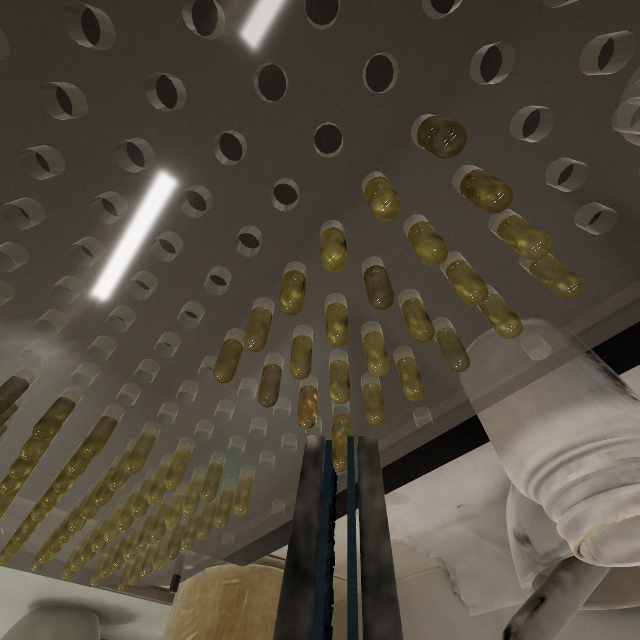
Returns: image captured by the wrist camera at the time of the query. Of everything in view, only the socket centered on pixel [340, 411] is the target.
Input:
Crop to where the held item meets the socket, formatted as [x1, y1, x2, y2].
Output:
[290, 370, 410, 490]
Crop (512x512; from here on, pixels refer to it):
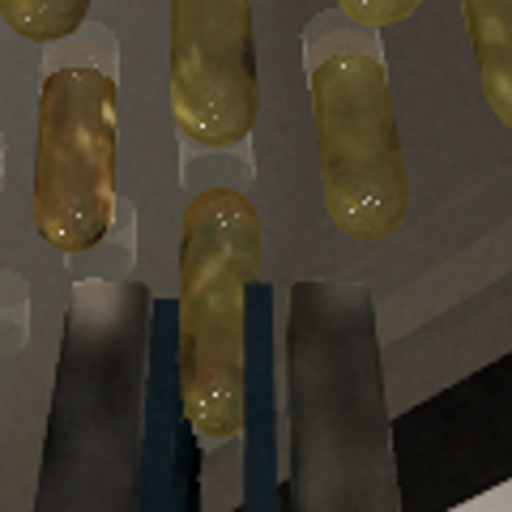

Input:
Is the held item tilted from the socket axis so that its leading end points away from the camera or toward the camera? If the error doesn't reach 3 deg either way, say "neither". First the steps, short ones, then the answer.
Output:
If it were straight, the held item would be seen about 51° from end-on
It's seen about 52° from end-on
Its back end leans 52 - 51 = 1° away from the camera, so its leading end points toward the camera
Answer: neither

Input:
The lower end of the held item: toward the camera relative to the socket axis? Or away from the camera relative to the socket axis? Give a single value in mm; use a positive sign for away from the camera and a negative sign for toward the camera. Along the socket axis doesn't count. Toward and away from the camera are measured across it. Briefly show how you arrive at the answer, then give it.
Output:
Leading end at x=221, y=194, socket at x=217, y=177
Gap along the axis ≈ 6.2 mm
Pushed straight in, it lands at x=217, y=134
Its miss has a component of 43.0 px toward the camera
Scale that way ≈ 7.95 px/mm
Offset = 43.0 / 7.95 = 5.4 mm
Answer: -5.4

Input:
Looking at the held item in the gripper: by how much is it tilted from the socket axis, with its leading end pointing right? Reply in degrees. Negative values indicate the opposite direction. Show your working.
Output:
Leading end at x=221, y=194
10 mm back along its center line: x=220, y=306
If it were straight, that would be at x=228, y=304
The difference has a component of 8.0 px left
At about 13.59 px/mm, that's 8.0 / 13.59 = 0.6 mm
Its back end leans asin(0.6 / 10) = 3° that way, so its leading end points right
Answer: +3
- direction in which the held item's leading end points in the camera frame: [0.06, -0.59, 0.80]
